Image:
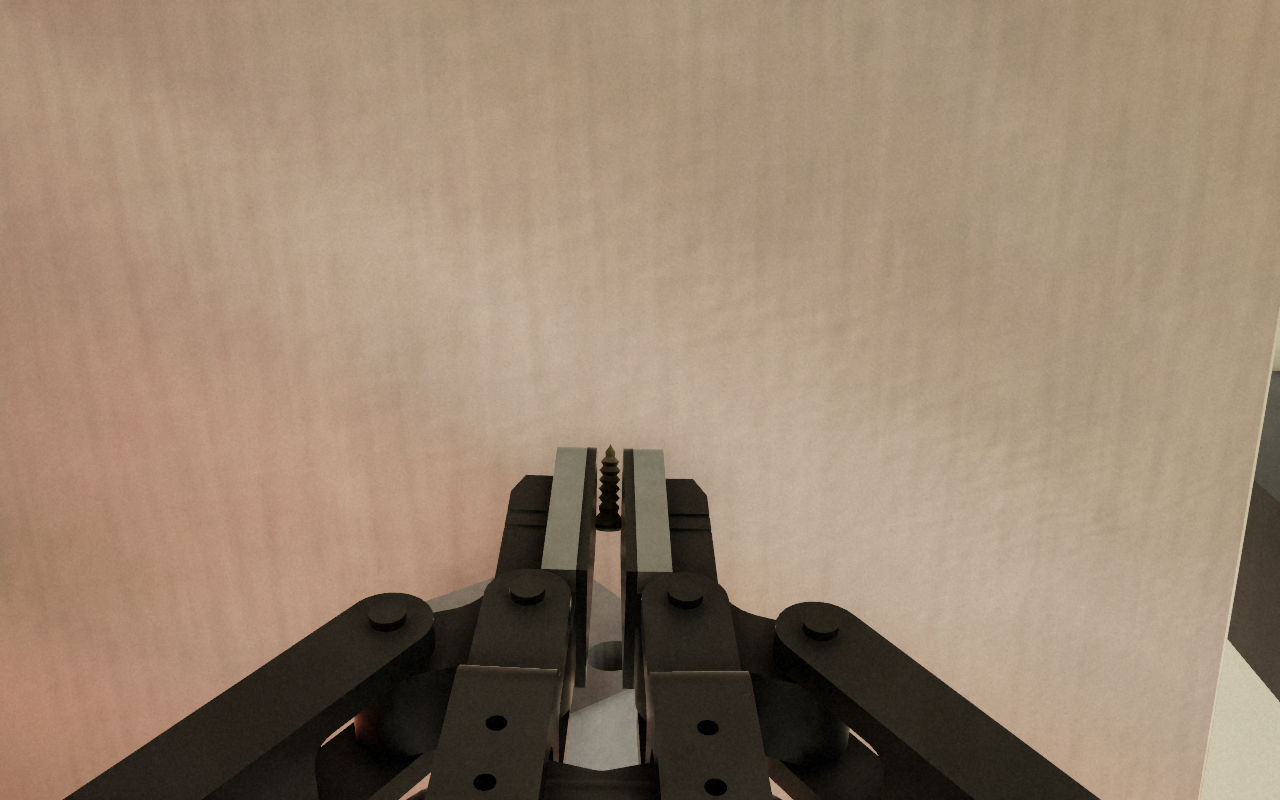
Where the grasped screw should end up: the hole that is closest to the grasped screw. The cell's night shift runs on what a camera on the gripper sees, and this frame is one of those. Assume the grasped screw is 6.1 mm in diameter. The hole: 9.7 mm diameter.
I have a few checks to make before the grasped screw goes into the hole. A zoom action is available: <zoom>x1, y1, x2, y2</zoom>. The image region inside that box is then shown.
<zoom>390, 380, 750, 740</zoom>
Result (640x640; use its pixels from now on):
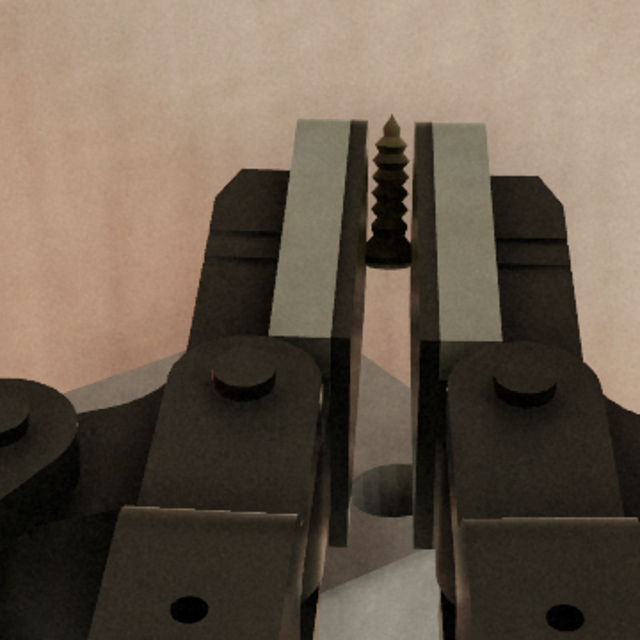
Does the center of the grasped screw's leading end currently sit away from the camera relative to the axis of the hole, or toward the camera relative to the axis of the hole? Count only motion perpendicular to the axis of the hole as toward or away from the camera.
away
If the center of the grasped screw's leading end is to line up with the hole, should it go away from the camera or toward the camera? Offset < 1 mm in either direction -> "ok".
toward
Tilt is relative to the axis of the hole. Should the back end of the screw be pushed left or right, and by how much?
Left, 4°
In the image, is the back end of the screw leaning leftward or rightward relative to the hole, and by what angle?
Rightward, 4°
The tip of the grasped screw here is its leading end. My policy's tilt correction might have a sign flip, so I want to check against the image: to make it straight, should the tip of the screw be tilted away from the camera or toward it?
The tip should be tilted away from the camera.
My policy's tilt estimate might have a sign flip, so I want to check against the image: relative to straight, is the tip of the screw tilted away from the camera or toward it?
The tip is tilted toward the camera.
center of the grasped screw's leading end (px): (388, 266)
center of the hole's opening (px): (396, 490)
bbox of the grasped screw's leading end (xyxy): [356, 259, 419, 272]
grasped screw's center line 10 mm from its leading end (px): (390, 164)
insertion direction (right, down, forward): [0.04, 0.93, 0.36]
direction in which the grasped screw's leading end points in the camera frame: [-0.03, 0.99, 0.10]
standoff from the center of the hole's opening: 2.41 cm
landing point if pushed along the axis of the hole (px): (399, 478)
